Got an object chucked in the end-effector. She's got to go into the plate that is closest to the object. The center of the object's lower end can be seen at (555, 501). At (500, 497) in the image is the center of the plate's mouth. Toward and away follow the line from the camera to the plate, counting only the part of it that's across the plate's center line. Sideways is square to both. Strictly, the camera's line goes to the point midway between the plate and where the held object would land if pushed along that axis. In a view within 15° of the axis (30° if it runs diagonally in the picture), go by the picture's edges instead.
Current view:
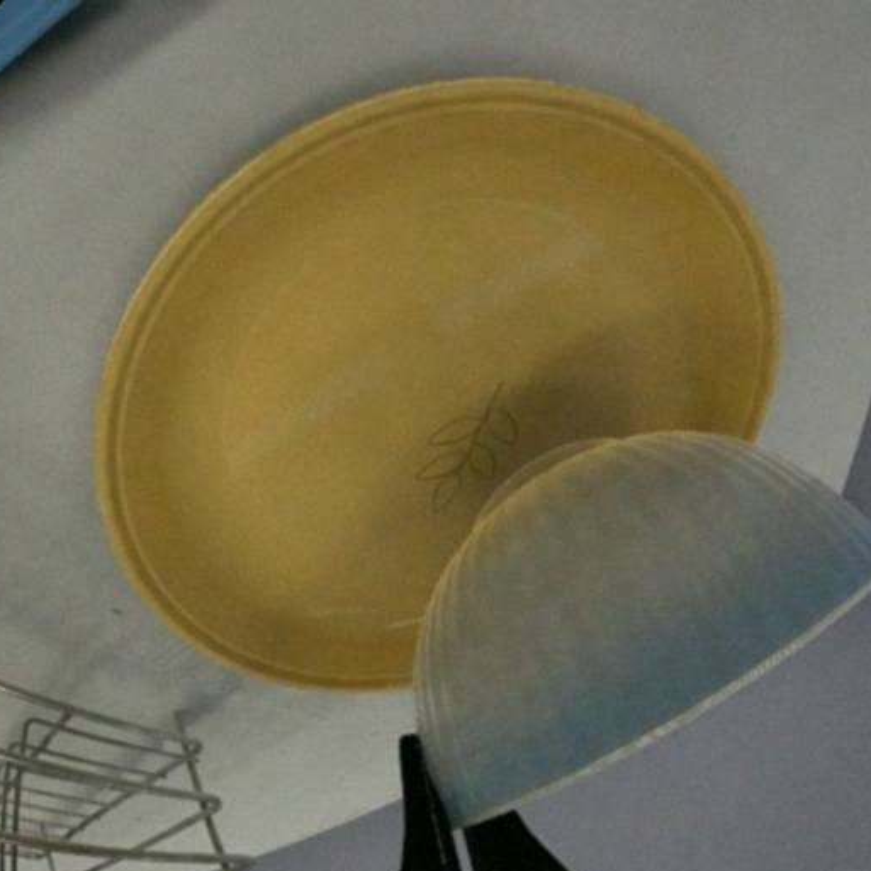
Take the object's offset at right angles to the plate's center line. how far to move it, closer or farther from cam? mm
closer, 7.9 mm
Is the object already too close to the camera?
No
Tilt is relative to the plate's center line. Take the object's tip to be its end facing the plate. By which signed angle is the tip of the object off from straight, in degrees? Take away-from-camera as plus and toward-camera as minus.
-10°
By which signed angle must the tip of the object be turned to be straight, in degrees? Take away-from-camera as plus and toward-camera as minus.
+10°
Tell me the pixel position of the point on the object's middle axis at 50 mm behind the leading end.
(653, 665)
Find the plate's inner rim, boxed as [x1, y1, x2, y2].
[108, 100, 772, 689]
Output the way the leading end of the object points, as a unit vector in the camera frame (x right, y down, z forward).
[-0.42, -0.79, 0.44]
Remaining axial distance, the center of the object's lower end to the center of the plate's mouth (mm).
4.8 mm
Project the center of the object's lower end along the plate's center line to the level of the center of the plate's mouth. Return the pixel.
(547, 489)
